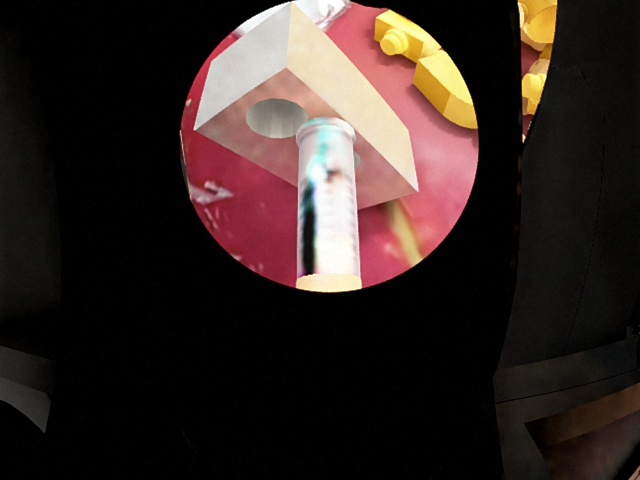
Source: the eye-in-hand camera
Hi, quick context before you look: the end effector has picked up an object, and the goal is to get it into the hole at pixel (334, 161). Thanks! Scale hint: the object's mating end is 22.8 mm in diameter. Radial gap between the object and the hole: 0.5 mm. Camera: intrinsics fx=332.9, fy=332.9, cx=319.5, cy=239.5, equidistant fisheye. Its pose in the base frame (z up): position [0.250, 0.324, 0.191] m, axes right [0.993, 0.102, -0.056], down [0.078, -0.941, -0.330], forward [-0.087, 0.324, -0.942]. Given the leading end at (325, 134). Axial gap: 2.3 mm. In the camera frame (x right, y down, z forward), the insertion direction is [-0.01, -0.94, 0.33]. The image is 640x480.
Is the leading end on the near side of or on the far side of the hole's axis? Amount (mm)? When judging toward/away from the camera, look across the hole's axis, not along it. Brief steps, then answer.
Leading end at (325, 134), hole at (334, 161)
Gap along the axis ≈ 2.3 mm
Pushed straight in, it lands at (325, 129)
Its miss has a component of 32.2 px to the near side
Scale that way ≈ 1.34 px/mm
Offset = 32.2 / 1.34 = 24.0 mm
Final answer: Near side, 24.0 mm
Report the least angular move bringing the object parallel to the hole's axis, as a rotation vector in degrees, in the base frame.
[0, 0, 0]
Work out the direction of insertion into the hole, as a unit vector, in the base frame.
[-0.12, 0.99, 0.00]
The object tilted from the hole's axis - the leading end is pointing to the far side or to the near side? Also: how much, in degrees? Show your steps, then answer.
Leading end at (325, 134)
50 mm back along its center line: (328, 256)
If it were straight, that would be at (328, 256)
The difference has a component of 0.1 px to the near side
At about 0.86 px/mm, that's 0.1 / 0.86 = 0.1 mm
Its tail end leans asin(0.1 / 50) = 0° that way
Final answer: 0 deg
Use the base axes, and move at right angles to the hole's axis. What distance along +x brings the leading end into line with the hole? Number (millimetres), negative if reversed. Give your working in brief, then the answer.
Move right ≈ 3.3 mm, along [0.99, 0.12, -0.01]
Move to the far side ≈ 24.1 mm, along [-0.01, 0.00, -1.00]
x: 3.3 × 0.99 + 24.1 × -0.01 = 3.0 mm
Final answer: 3.0
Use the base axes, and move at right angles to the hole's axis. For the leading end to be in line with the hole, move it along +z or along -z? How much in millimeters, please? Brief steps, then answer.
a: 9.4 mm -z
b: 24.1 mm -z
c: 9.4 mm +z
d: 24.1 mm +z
Move right ≈ 3.3 mm, along [0.99, 0.12, -0.01]
Move to the far side ≈ 24.1 mm, along [-0.01, 0.00, -1.00]
z: 3.3 × -0.01 + 24.1 × -1.0 = -24.1 mm
Final answer: b
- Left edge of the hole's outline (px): (307, 162)
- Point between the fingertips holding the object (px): (328, 303)
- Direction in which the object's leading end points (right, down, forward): [-0.01, -0.94, 0.33]
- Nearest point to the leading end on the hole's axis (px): (334, 165)
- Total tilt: 0 deg
